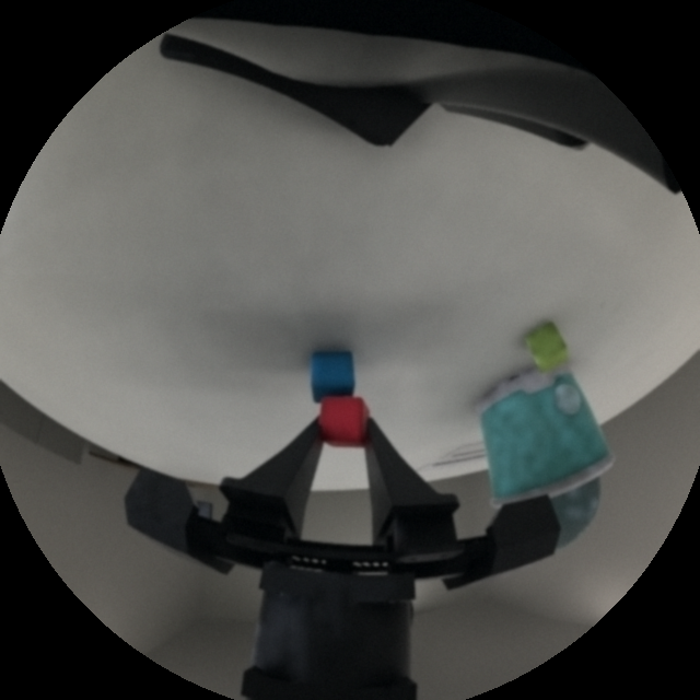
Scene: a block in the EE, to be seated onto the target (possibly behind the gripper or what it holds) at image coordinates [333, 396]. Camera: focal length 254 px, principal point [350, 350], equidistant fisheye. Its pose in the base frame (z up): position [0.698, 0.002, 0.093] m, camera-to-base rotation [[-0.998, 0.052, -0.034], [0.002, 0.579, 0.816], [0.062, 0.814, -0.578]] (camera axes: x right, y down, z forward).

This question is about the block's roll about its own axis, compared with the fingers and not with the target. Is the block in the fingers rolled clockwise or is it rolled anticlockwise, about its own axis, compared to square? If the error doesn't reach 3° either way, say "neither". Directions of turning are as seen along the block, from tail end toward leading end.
anticlockwise

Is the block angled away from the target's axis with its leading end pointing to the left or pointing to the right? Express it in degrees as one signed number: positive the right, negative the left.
7

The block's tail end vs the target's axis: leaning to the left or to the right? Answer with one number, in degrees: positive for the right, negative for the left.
-7

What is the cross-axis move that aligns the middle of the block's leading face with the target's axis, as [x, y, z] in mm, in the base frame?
[8.3, -0.4, 0.0]

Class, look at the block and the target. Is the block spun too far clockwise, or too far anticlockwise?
anticlockwise

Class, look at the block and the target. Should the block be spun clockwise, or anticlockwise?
clockwise

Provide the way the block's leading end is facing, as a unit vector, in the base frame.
[-0.13, -0.09, -0.99]

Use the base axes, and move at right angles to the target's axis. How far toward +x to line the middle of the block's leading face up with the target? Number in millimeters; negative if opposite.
8

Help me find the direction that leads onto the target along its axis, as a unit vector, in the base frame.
[0.00, 0.00, -1.00]

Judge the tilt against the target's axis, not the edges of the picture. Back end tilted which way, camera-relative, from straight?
Away from the camera.

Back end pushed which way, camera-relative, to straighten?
Toward the camera.

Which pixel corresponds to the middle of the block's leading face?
[347, 402]

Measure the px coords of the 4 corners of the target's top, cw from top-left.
[311, 387], [355, 386], [352, 403], [314, 404]

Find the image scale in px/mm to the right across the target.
1.6

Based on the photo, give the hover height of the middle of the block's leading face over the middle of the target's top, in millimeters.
5 mm

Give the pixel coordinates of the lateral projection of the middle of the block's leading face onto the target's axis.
[333, 403]

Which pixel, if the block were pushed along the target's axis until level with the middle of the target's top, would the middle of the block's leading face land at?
[346, 395]

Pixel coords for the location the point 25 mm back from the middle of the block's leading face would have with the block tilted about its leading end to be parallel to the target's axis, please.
[349, 442]
